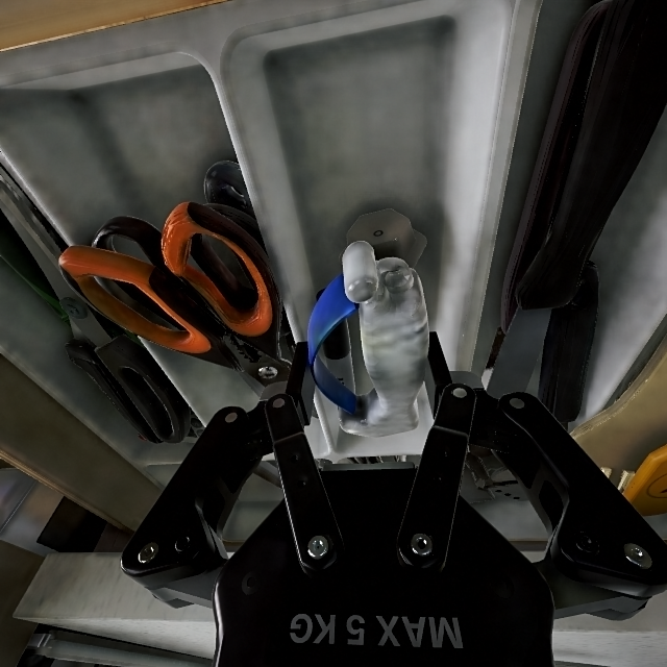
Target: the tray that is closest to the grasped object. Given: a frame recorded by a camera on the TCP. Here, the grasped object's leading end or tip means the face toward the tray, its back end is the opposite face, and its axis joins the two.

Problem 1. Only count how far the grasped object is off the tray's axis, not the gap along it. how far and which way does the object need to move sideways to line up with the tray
8.3 mm right
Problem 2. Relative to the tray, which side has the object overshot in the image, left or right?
Left
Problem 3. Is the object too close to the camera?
Yes.
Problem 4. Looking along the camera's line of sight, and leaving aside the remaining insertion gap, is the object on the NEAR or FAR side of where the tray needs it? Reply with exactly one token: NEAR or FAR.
NEAR
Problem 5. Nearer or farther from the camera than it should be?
nearer
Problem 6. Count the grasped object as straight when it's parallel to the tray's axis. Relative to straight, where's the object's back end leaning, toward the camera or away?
It's leaning away from the camera.
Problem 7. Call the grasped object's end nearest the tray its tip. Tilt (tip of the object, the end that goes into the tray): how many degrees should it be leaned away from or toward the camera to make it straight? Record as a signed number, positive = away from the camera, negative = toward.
8.5°
